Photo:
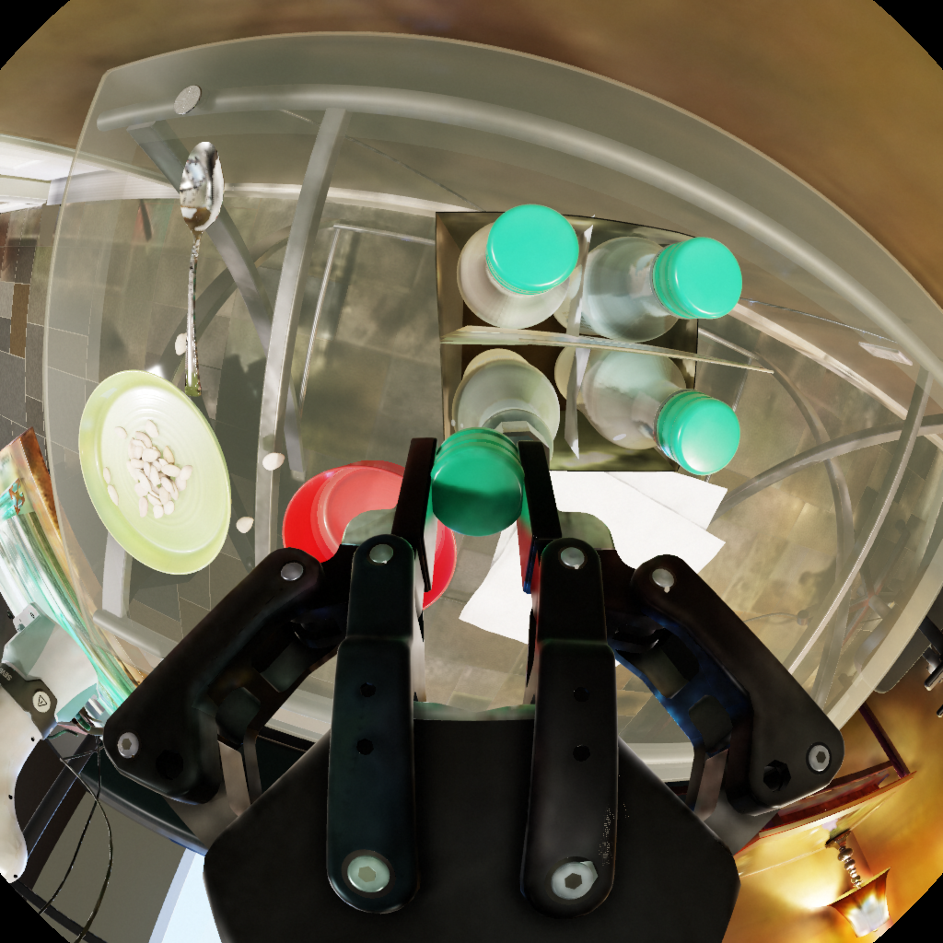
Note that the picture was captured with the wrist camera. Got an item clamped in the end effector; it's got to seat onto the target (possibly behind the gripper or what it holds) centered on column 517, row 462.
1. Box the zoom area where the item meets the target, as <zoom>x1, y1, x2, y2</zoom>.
<zoom>370, 350, 600, 580</zoom>
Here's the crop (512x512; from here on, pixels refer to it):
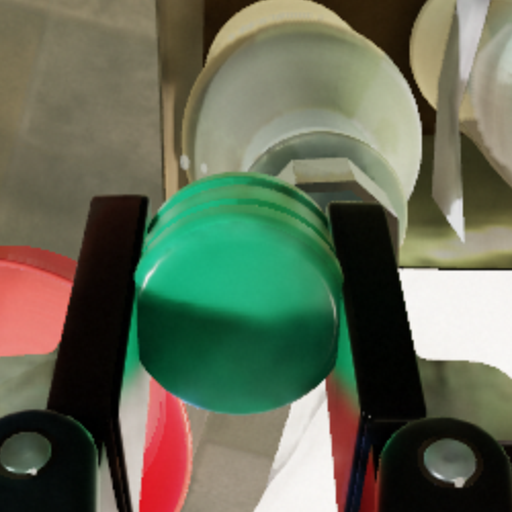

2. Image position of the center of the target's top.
[328, 250]

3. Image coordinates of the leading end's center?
[240, 265]

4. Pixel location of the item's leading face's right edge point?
[341, 253]

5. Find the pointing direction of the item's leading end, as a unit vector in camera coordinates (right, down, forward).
[0.03, -0.40, 0.91]

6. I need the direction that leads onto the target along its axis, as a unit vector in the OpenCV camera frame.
[0.02, -0.34, 0.94]

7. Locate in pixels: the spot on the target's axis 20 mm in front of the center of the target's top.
[343, 307]

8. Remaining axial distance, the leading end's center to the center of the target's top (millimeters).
7 mm

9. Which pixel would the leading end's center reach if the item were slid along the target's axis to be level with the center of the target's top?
[240, 248]

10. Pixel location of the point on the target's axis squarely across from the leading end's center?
[333, 268]

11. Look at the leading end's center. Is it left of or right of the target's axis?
left

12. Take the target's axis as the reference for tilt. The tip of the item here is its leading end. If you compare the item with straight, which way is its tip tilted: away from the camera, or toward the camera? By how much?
Toward the camera, 3 degrees

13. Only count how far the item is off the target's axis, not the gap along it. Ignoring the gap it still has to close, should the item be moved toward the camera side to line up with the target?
No

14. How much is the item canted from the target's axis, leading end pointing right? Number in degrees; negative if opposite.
1

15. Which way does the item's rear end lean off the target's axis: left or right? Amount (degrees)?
left, 1°

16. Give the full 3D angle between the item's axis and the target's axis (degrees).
4°
